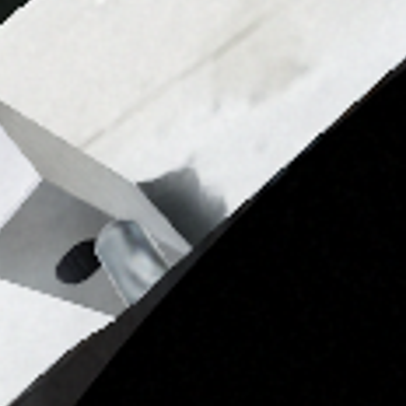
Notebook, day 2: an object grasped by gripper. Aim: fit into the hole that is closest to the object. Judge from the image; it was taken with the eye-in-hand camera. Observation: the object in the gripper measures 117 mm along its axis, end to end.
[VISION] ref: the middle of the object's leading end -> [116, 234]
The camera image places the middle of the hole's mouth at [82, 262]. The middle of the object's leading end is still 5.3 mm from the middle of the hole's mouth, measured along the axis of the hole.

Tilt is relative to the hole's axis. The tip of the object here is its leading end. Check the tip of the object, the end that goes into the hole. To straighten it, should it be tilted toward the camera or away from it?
Toward the camera

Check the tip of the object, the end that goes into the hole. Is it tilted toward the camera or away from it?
Away from it

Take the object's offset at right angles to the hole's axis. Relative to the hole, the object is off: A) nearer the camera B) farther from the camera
A

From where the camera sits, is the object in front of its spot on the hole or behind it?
in front

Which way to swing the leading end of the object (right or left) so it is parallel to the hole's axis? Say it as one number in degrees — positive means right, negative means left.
-6.2

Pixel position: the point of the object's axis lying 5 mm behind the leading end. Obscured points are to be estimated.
[128, 254]

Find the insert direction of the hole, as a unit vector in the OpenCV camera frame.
[-0.58, -0.70, 0.43]

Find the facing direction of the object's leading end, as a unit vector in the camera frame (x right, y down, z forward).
[-0.46, -0.71, 0.54]

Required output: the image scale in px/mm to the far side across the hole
3.3

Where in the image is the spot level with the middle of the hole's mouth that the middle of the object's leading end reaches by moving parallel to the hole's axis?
[99, 214]
